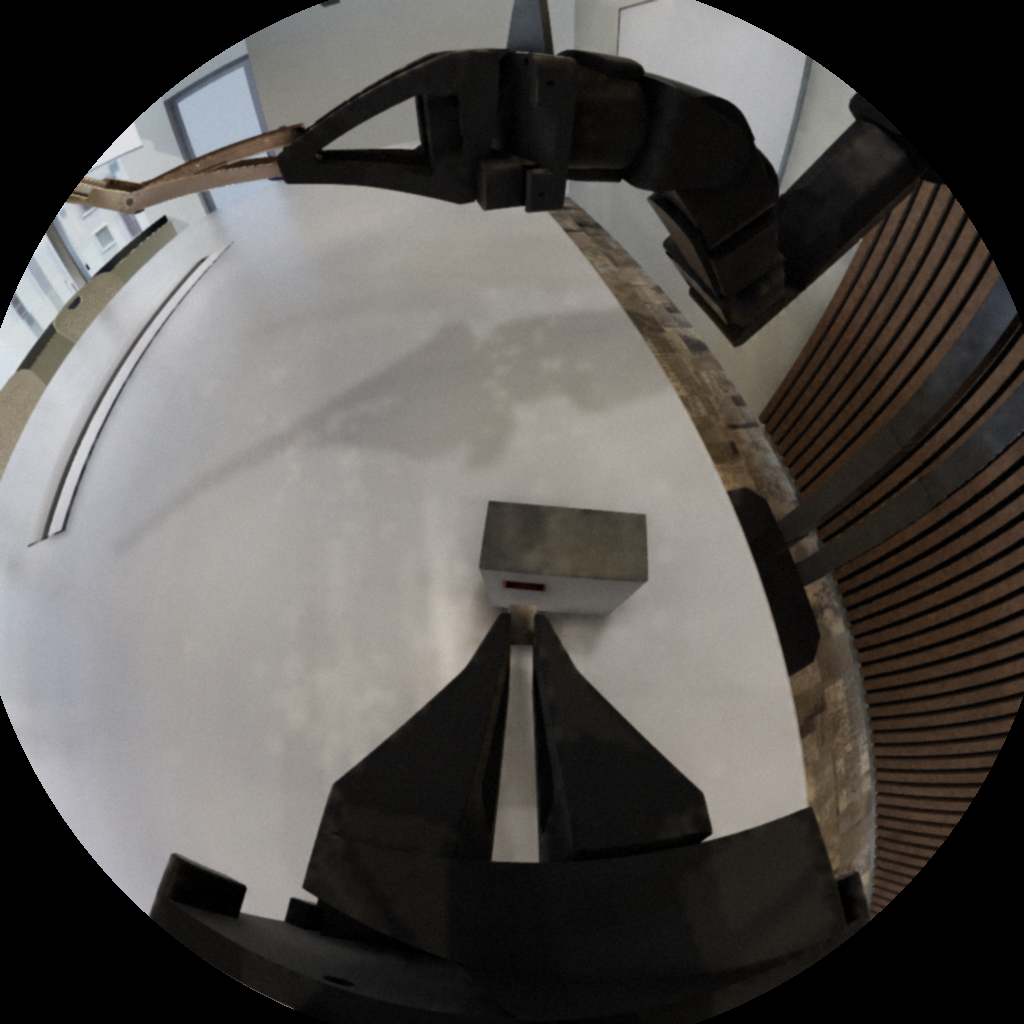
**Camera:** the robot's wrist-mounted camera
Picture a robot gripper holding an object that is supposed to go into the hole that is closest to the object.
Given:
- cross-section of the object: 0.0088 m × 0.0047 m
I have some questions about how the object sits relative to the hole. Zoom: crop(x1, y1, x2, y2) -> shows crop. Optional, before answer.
crop(470, 560, 570, 660)
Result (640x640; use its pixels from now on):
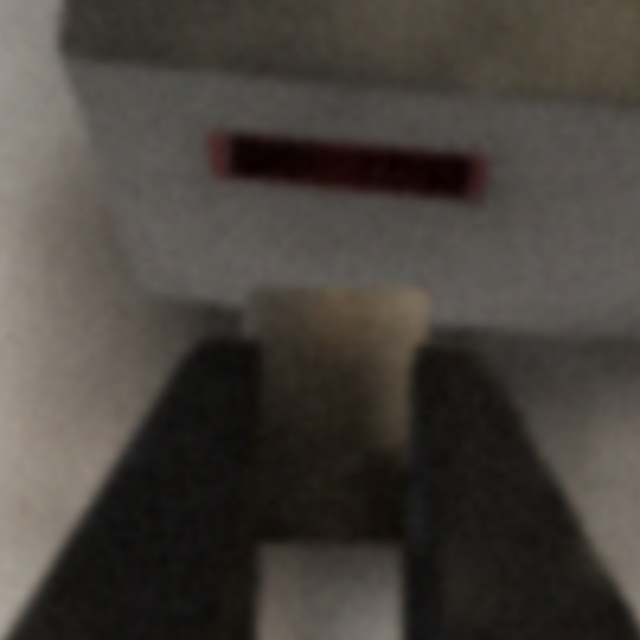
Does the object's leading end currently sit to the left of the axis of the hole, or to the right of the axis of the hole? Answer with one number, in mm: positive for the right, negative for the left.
0.1
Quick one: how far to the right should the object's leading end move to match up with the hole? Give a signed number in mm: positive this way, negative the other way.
-0.1
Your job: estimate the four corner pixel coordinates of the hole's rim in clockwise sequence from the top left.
[221, 133], [475, 157], [466, 198], [228, 176]
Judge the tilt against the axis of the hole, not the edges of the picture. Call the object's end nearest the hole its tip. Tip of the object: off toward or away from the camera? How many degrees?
Toward, 16°
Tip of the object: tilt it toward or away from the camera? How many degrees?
Away, 16°
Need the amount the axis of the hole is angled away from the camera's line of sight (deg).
75°
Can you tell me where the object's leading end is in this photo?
[337, 285]
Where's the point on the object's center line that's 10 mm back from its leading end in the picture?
[333, 488]
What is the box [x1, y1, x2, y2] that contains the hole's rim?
[221, 133, 475, 198]
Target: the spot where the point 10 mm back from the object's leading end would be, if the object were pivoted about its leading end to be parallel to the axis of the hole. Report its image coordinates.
[316, 487]
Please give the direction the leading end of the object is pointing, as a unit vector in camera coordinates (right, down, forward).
[0.02, -0.98, 0.18]
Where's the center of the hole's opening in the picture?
[347, 167]
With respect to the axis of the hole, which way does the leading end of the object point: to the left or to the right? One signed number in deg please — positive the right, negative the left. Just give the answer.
-5
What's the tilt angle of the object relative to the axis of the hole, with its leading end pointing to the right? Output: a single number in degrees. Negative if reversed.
-5
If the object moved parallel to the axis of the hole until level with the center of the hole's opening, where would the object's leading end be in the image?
[348, 181]
